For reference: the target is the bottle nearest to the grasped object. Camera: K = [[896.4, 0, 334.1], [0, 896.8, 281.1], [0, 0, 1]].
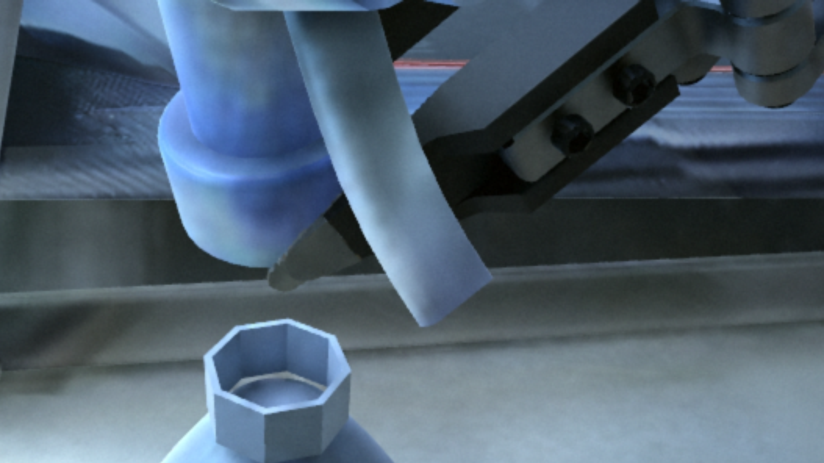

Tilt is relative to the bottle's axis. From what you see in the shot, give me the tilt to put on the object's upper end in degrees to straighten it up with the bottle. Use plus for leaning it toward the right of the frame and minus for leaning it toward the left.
8°

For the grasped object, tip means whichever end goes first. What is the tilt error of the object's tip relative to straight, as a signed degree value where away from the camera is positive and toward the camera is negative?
+11°

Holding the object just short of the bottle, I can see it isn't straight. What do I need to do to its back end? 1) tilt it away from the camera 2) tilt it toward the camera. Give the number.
1

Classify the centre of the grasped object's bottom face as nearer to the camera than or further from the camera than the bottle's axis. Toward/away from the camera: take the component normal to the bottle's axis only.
Nearer

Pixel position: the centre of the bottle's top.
[277, 363]

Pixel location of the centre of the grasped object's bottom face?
[282, 194]

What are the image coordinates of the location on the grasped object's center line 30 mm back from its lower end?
[249, 22]

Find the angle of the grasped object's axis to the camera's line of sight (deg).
50°

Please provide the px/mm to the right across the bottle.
5.5

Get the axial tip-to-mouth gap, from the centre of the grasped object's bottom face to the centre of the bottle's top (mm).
36.6 mm

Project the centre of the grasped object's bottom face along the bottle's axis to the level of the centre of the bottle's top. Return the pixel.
[282, 372]

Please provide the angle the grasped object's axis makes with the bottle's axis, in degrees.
14°
